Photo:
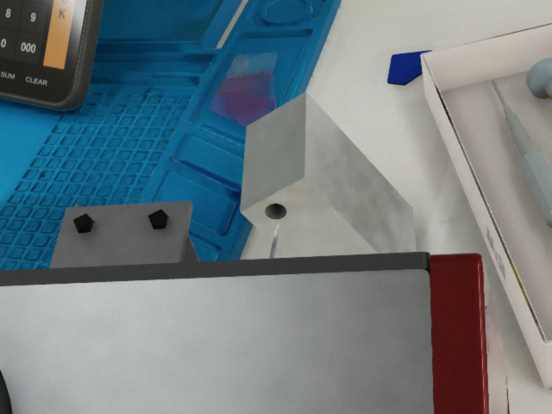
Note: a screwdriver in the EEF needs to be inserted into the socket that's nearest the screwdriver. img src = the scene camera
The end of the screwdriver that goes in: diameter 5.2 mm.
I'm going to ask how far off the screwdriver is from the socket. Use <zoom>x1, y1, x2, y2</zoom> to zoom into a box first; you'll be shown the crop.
<zoom>210, 180, 330, 300</zoom>
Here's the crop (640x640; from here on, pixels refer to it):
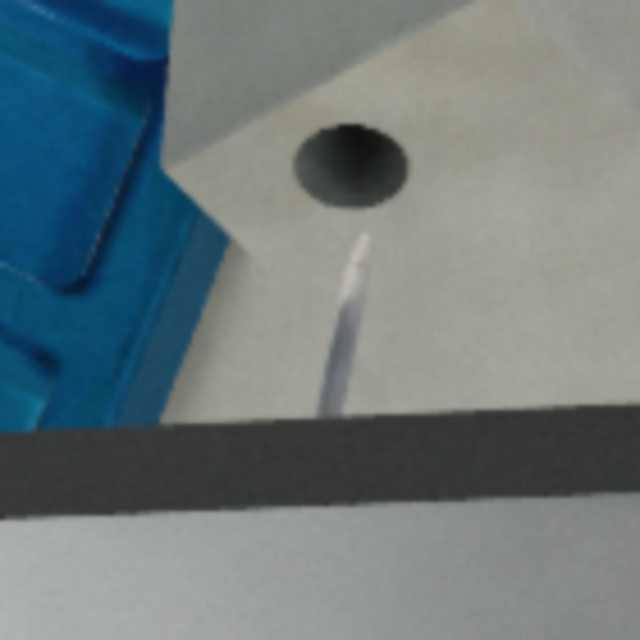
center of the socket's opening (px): (351, 167)

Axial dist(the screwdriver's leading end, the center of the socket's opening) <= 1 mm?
no
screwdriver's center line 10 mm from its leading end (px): (342, 351)
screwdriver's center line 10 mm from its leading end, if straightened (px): (361, 353)

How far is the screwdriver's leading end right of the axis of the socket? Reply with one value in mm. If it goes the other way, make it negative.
+1.1

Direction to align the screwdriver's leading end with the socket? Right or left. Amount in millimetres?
left, 1.1 mm
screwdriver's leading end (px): (365, 235)

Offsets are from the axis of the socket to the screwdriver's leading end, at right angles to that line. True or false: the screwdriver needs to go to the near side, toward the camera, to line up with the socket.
False

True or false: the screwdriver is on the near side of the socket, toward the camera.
True
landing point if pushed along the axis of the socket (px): (370, 118)
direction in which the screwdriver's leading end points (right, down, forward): [0.14, -0.67, 0.73]
